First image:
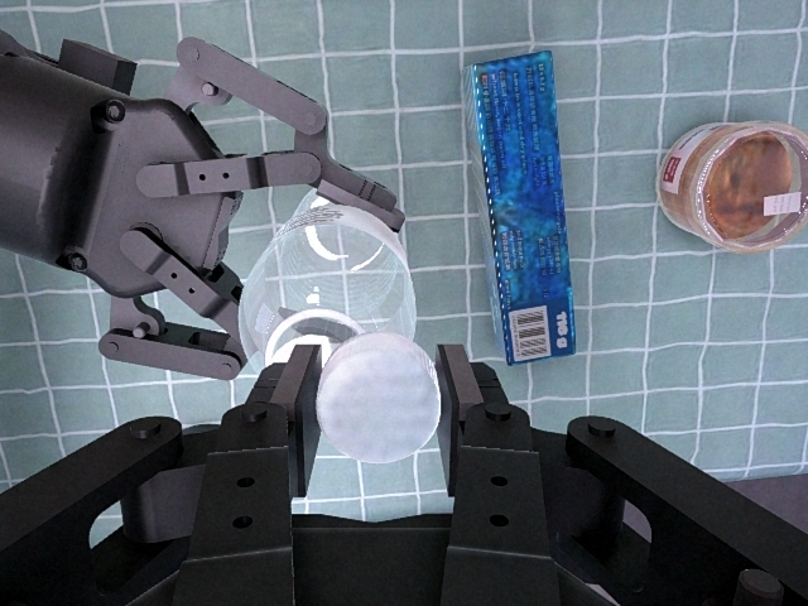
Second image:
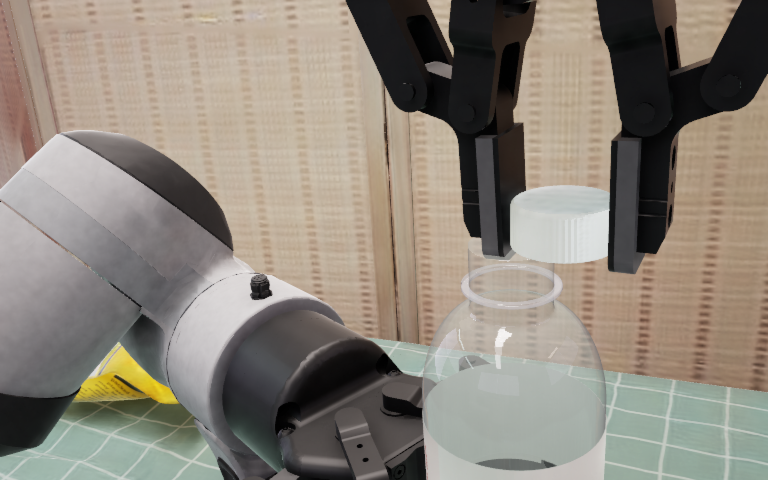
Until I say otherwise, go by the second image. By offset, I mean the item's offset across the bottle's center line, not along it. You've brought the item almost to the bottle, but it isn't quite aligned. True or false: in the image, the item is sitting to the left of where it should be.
False

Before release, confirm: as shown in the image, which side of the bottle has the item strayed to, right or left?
Right

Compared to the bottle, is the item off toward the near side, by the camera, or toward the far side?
Toward the near side, 5.3 mm.

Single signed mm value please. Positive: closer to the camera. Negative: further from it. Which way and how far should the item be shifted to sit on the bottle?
-5.3
